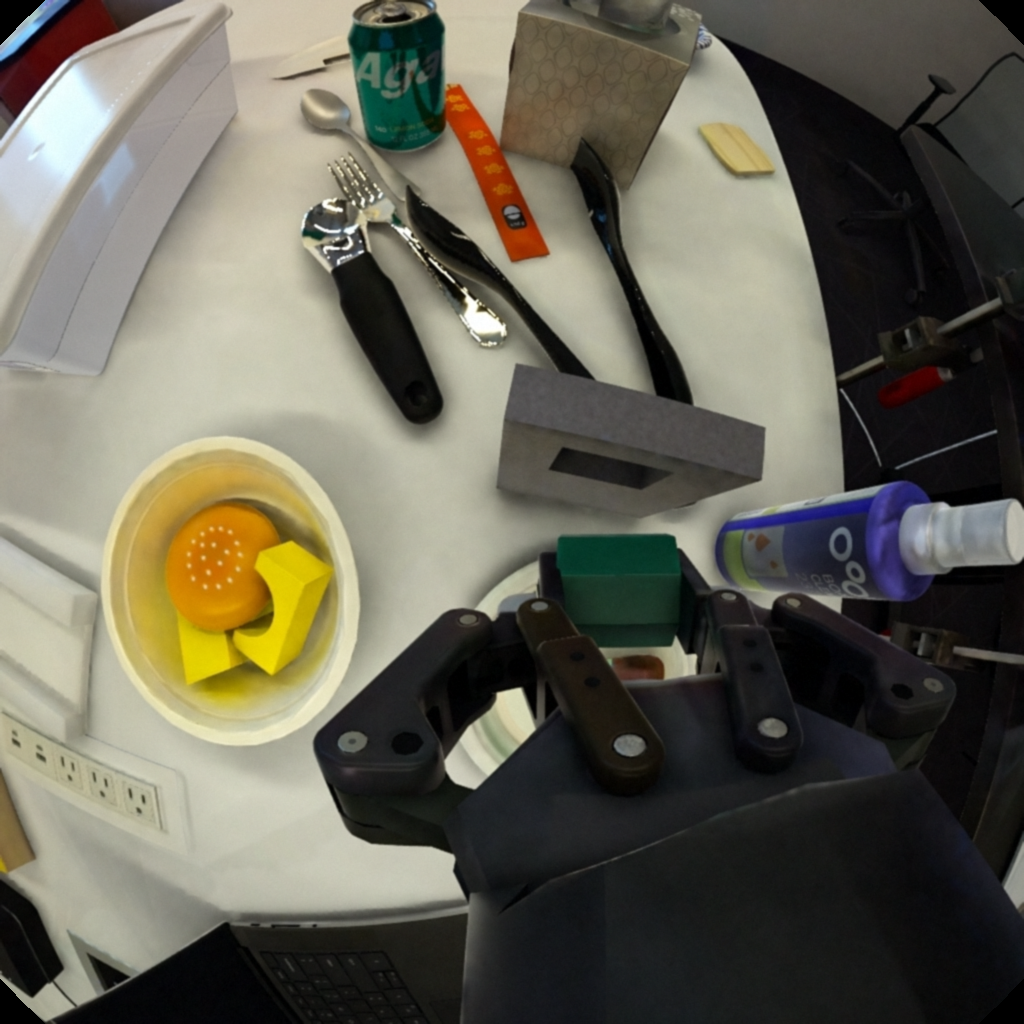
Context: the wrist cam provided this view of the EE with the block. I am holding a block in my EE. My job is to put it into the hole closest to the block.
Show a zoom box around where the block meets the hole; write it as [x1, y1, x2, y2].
[470, 400, 800, 730]
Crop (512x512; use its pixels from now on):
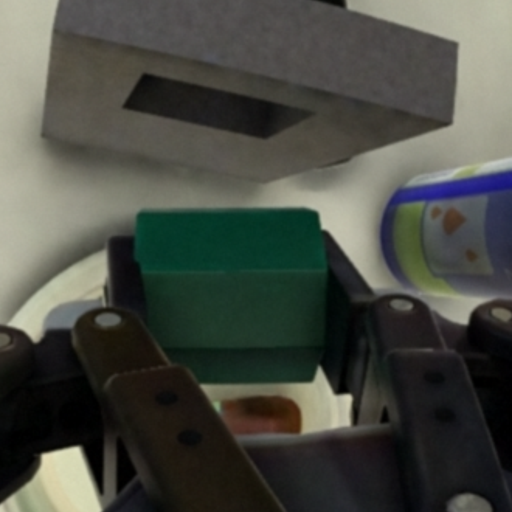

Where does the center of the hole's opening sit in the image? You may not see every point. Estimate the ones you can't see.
[212, 109]

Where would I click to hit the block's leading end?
[226, 209]

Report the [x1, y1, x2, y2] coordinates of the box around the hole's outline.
[120, 72, 318, 139]

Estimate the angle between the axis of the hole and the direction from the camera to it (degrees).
76 deg

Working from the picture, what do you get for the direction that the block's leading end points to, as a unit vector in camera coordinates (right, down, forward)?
[-0.01, -1.00, -0.01]

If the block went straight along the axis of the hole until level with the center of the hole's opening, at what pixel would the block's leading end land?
[243, 104]

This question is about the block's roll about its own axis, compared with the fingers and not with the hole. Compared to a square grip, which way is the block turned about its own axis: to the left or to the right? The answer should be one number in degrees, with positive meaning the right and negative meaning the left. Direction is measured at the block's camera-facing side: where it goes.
-7

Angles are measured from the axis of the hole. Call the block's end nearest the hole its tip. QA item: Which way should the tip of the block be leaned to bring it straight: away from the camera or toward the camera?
The tip should be leaned 9° away from the camera.

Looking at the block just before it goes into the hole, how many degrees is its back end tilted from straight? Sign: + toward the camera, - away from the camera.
-9°

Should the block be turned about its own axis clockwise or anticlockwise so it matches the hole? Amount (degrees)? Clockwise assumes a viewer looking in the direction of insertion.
Clockwise, 11 deg

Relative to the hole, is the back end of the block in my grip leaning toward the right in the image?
Yes

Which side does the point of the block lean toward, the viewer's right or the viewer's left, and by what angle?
The viewer's left, 10°

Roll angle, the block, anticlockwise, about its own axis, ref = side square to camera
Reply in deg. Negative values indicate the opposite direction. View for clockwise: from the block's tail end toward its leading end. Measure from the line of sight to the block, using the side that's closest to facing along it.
-4

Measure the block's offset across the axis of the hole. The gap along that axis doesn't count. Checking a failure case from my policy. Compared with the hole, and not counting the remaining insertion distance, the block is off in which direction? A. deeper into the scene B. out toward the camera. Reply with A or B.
B

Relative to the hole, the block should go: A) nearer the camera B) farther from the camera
B
